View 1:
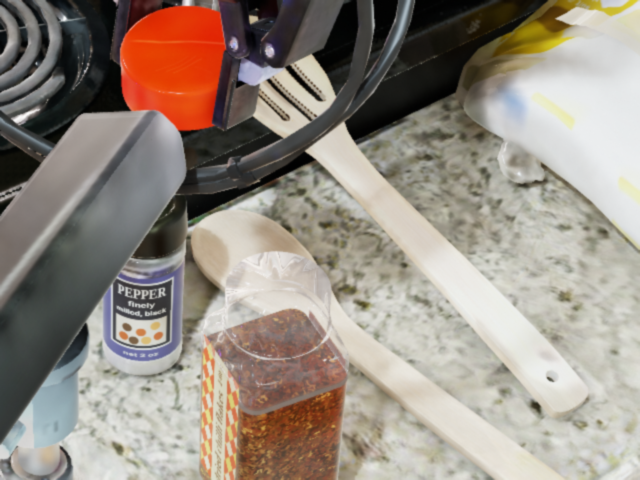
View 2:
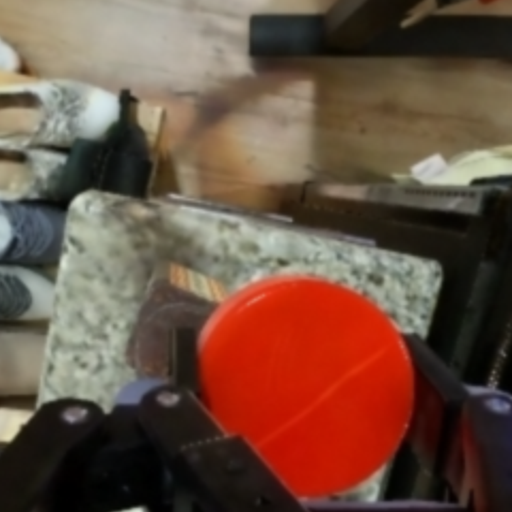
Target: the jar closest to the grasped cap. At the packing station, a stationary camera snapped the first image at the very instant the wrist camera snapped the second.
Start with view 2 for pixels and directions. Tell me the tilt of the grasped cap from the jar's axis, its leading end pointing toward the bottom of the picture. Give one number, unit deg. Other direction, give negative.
6
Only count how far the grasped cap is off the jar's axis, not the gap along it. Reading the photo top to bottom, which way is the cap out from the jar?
Toward the top
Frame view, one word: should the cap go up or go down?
down
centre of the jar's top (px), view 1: x=278, y=288
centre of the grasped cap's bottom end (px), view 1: x=187, y=85
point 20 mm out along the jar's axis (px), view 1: x=281, y=257
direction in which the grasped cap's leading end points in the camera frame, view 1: [0.00, 0.67, 0.74]
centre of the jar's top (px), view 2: x=183, y=362
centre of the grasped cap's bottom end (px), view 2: x=289, y=373
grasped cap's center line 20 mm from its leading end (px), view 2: x=303, y=390
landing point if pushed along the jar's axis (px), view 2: x=243, y=292
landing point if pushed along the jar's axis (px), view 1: x=180, y=296
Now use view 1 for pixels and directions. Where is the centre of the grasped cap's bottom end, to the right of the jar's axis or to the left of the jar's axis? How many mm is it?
left, 45.8 mm
